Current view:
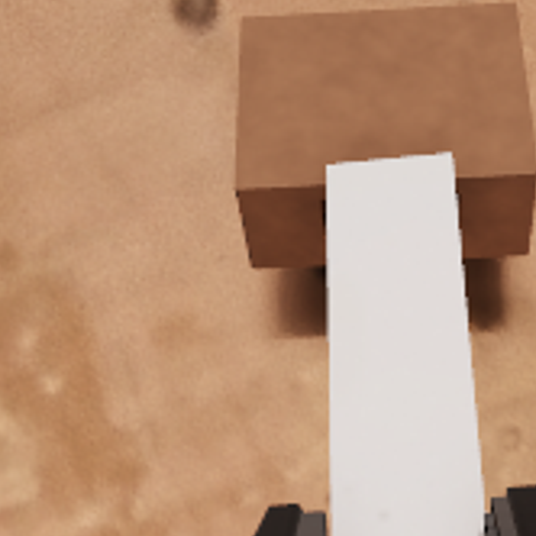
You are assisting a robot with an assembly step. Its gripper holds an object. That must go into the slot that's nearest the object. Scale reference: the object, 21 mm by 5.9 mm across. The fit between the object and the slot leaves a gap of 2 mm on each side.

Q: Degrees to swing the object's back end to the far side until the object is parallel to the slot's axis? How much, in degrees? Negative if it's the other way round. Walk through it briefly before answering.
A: Leading end at (390, 172)
50 mm back along its center line: (403, 418)
If it were straight, that would be at (403, 421)
The difference has a component of 3.5 px to the near side
At about 3.72 px/mm, that's 3.5 / 3.72 = 0.9 mm
Its back end leans asin(0.9 / 50) = 1° that way, so its leading end points to the far side
Final answer: 1
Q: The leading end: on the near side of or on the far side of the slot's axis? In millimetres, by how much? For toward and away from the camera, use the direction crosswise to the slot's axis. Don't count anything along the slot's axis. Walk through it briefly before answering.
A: Leading end at (390, 172), slot at (390, 215)
Gap along the axis ≈ 4.5 mm
Pushed straight in, it lands at (389, 153)
Its miss has a component of 62.6 px to the near side
Scale that way ≈ 4.17 px/mm
Offset = 62.6 / 4.17 = 15.0 mm
Final answer: 15.0 mm to the near side
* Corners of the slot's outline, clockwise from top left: (320, 199), (460, 192), (458, 231), (324, 238)
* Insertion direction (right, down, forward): [-0.03, -0.89, 0.46]
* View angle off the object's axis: 43°
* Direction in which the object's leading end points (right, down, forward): [-0.03, -0.88, 0.48]
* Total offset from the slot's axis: 15.0 mm
